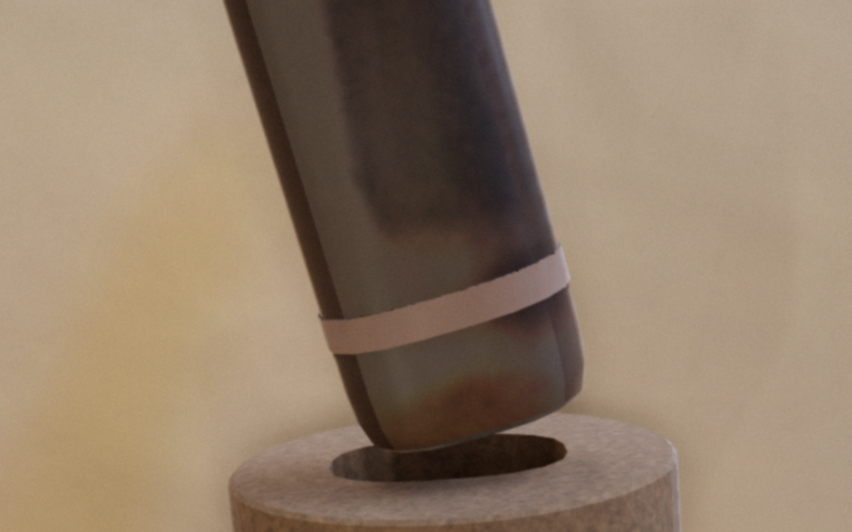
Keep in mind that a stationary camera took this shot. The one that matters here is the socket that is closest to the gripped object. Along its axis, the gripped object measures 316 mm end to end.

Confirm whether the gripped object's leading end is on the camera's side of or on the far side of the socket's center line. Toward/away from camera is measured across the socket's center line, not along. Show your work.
Leading end at (477, 414), socket at (447, 456)
Gap along the axis ≈ 7.2 mm
Pushed straight in, it lands at (481, 467)
Its miss has a component of 13.8 px towards the camera
Scale that way ≈ 1.76 px/mm
Offset = 13.8 / 1.76 = 7.8 mm
Answer: Camera's side
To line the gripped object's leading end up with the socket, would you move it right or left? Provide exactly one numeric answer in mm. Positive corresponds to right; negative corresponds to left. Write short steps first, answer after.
Leading end at (477, 414), socket at (447, 456)
Gap along the axis ≈ 7.2 mm
Pushed straight in, it lands at (481, 467)
Its miss has a component of 33.5 px right
Scale that way ≈ 7.41 px/mm
Offset = 33.5 / 7.41 = 4.5 mm
Answer: -4.5
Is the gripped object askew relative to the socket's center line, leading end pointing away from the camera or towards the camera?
Away
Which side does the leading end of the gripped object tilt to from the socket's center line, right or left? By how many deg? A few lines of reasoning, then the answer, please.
Leading end at (477, 414)
50 mm back along its center line: (366, 38)
If it were straight, that would be at (448, 24)
The difference has a component of 81.5 px left
At about 8.14 px/mm, that's 81.5 / 8.14 = 10.0 mm
Its tail end leans asin(10.0 / 50) = 12° that way, so its leading end points right
Answer: 12° right
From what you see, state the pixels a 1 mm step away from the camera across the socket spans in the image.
1.7
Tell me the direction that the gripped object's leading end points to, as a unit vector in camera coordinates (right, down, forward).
[0.30, 0.93, 0.23]
